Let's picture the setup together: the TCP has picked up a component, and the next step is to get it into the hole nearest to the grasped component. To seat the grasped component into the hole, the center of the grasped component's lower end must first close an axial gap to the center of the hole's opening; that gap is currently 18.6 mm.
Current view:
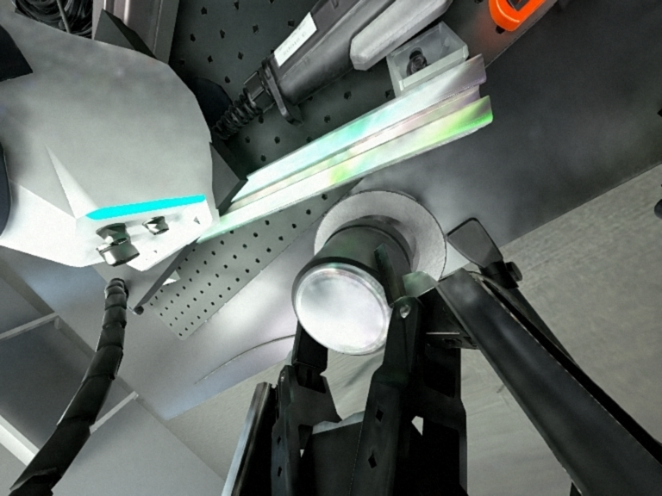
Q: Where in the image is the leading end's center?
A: (365, 262)

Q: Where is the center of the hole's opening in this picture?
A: (374, 256)

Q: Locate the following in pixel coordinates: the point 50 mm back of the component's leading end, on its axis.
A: (350, 292)

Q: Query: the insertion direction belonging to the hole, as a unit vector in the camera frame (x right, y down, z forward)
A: [0.27, -0.32, 0.91]

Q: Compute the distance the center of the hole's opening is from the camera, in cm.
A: 18.9 cm

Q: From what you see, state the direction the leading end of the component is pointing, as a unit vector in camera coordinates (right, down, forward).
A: [0.34, -0.31, 0.89]

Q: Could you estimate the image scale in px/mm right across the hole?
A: 1.1

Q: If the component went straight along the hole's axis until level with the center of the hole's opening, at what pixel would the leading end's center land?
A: (367, 254)

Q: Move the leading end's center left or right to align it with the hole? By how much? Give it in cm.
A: Right, 0.6 cm

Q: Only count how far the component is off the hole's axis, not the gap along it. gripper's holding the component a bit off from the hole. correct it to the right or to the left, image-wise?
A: to the right

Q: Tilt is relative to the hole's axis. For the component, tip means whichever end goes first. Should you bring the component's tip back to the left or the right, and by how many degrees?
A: The left, 4°

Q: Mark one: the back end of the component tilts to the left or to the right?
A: left

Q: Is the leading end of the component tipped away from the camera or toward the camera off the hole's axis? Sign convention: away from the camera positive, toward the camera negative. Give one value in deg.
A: -1

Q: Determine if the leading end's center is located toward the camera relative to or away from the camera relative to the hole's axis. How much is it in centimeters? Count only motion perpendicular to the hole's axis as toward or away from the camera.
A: Toward, 0.1 cm
